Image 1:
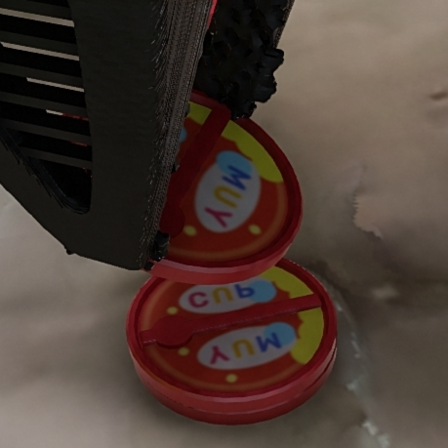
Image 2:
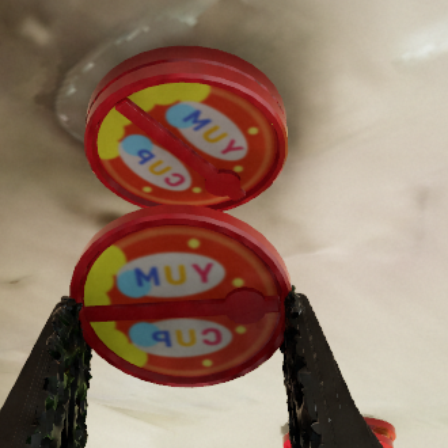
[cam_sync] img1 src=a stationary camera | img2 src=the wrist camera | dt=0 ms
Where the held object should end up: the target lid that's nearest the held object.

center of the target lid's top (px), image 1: (232,316)
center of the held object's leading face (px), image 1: (182,184)
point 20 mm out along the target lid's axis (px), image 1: (228,252)
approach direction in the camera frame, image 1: [-0.07, 0.63, 0.78]
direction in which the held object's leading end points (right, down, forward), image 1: [-0.41, 0.49, 0.77]
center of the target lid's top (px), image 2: (185,156)
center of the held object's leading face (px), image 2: (180,299)
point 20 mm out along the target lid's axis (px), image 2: (182,221)
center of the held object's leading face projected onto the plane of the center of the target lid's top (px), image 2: (186,181)
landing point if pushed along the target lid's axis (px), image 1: (196,305)
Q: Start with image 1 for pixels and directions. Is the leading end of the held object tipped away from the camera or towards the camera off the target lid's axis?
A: away
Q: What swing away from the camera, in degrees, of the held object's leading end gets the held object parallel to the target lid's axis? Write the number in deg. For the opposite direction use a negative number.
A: -10
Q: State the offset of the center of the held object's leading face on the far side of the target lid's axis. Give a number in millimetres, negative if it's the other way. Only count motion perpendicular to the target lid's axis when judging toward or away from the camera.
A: 4.7
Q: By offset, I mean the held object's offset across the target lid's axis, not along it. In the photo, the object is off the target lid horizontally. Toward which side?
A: The left side
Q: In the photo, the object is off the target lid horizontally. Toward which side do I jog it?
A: The right side
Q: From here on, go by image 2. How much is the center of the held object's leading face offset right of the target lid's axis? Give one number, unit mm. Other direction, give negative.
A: 0.5
